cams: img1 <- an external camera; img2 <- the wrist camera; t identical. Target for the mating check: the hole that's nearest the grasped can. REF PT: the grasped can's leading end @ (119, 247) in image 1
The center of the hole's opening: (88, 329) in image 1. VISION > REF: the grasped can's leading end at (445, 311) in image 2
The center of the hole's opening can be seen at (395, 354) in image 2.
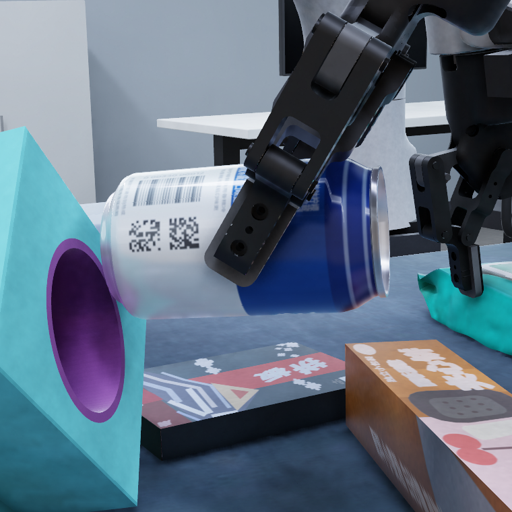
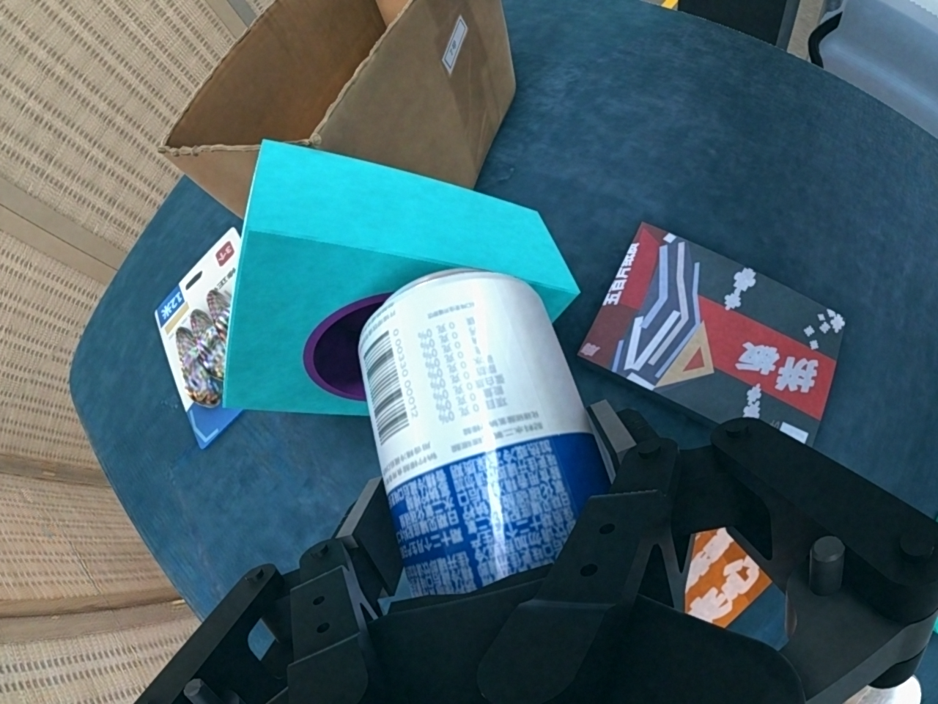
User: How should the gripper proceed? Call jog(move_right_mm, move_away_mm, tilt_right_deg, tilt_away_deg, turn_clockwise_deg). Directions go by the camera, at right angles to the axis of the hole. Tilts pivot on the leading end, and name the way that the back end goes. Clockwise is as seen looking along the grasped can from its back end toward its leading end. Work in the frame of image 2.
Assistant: jog(-22.1, 34.7, -1, -8, 0)
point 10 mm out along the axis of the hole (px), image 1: (110, 325)
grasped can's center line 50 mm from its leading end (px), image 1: (230, 241)
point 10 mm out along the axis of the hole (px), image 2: (399, 374)
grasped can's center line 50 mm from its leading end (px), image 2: (485, 449)
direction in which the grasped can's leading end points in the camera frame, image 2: [-0.26, -0.87, 0.42]
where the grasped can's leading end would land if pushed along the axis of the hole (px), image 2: (439, 288)
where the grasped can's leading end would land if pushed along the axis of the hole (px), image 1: (97, 252)
